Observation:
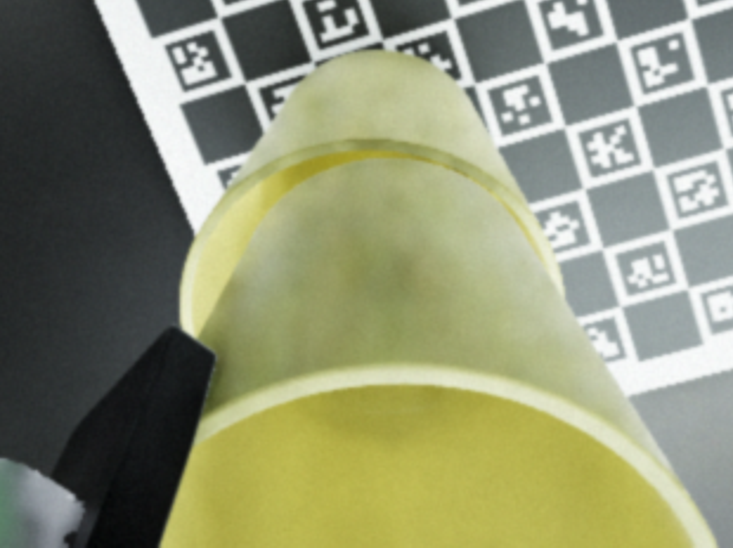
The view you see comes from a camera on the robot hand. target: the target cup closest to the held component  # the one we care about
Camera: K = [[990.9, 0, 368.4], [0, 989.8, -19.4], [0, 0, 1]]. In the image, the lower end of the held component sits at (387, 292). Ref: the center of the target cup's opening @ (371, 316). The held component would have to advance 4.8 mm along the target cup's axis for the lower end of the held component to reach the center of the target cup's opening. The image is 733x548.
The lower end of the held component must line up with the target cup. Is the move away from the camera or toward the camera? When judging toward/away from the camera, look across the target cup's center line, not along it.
away

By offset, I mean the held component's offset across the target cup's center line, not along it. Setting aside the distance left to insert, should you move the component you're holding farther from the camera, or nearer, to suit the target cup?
Farther

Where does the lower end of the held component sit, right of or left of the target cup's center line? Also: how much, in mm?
right, 3.1 mm

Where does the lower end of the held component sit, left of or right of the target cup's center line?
right

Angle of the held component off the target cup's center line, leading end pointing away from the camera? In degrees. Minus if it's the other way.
3

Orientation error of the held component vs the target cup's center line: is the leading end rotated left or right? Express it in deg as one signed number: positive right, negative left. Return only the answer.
-1
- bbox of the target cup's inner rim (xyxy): [192, 151, 551, 465]
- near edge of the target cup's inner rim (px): (375, 150)
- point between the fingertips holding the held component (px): (400, 514)
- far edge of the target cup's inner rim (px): (367, 466)
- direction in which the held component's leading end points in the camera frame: [0.00, -0.23, 0.97]
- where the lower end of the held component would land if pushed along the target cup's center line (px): (388, 278)
